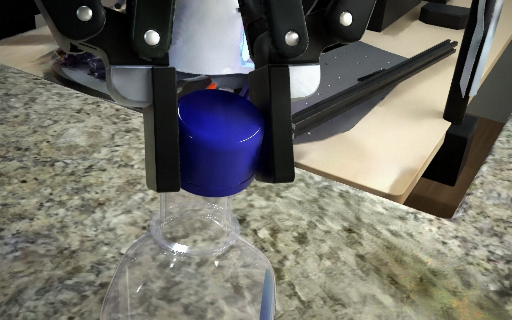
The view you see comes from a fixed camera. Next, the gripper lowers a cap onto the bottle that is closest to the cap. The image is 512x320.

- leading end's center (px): x=209, y=165
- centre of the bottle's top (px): x=197, y=176
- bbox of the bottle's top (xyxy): [160, 159, 234, 196]
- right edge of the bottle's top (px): x=234, y=178
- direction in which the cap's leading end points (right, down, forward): [-0.16, 0.75, 0.64]
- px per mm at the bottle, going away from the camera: 1.5
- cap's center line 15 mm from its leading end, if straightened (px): x=212, y=125
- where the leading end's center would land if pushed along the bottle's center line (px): x=209, y=180

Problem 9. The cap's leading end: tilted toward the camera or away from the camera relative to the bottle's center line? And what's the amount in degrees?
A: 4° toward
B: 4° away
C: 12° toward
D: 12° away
D

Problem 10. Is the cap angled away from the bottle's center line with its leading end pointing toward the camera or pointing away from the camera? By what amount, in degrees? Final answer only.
away, 12°

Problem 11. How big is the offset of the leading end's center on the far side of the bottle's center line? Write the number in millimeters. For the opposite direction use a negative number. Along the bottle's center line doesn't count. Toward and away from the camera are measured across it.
-2

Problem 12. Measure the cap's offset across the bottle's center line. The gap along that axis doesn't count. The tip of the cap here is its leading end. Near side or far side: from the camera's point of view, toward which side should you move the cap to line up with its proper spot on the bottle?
Far side

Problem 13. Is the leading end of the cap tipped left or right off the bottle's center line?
left

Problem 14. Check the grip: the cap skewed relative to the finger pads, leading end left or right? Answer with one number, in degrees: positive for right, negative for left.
1
